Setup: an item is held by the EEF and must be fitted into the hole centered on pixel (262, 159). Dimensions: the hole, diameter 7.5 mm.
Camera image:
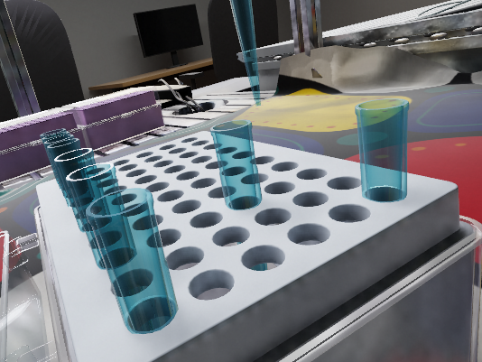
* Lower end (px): (258, 105)
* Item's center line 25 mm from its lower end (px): (244, 21)
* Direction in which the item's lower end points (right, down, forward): [0.22, 0.93, 0.29]
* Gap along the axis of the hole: 16.0 mm
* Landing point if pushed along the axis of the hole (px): (266, 153)
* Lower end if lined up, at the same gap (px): (254, 109)
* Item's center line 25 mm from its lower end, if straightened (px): (244, 21)

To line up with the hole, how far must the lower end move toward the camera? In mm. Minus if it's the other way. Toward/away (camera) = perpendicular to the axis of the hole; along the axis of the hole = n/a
5.5

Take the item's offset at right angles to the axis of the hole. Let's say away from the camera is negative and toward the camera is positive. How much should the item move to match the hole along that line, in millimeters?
+5.5 mm

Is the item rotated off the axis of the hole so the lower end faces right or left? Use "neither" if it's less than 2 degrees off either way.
neither
